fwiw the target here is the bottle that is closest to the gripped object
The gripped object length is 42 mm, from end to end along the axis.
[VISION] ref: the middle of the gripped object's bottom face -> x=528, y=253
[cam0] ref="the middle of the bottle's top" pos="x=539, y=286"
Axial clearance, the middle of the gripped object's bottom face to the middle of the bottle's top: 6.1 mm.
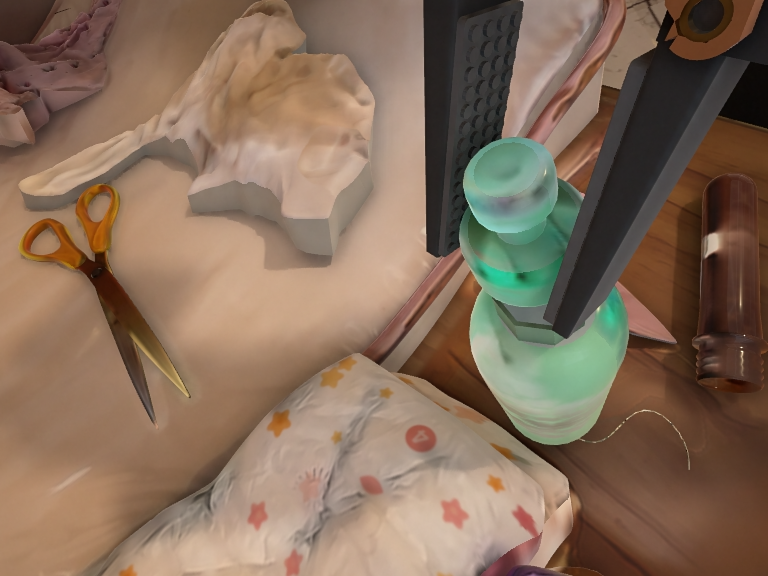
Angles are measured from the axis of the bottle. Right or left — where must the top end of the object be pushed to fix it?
It must be pushed to the right.
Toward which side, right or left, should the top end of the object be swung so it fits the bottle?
right
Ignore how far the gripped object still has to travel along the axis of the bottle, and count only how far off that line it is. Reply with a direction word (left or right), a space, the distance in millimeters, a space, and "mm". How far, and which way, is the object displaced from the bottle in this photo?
left 2.0 mm
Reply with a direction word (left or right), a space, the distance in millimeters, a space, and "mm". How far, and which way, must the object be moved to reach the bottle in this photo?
right 2.0 mm
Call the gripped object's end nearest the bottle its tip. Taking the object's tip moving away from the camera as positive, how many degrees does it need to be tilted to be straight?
-3°
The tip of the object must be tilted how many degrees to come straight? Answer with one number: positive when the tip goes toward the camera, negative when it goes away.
+3°
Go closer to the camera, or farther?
Closer.
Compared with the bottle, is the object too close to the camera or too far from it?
Too far
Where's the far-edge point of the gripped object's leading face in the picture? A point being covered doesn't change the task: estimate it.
x=522, y=204
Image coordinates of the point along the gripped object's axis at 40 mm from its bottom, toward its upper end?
x=507, y=175
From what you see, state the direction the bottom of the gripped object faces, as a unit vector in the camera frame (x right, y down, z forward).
[0.39, 0.36, 0.85]
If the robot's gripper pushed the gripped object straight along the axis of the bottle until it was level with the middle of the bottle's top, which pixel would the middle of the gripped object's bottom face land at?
x=529, y=262
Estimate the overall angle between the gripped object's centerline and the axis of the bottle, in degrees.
4°
